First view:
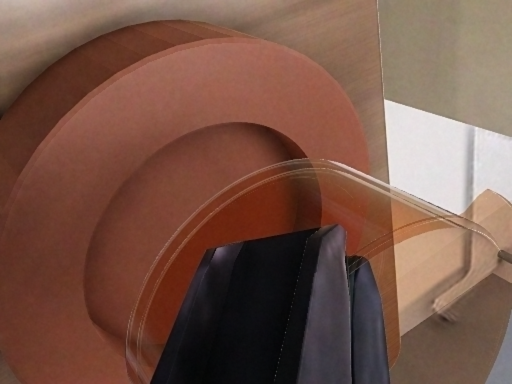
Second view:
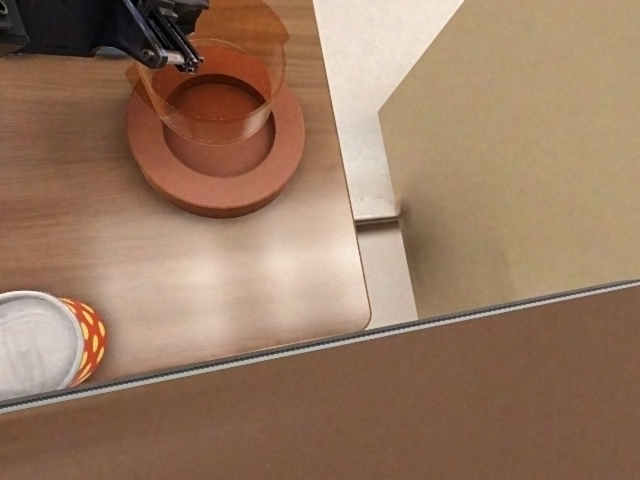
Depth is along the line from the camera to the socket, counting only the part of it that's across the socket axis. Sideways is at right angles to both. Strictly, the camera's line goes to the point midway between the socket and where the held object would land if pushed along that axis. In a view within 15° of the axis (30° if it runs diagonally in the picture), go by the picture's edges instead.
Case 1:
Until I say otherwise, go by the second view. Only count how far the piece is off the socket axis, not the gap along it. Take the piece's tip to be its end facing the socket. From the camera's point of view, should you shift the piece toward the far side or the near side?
The near side

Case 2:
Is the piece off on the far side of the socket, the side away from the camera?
Yes

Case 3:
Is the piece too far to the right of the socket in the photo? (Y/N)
N
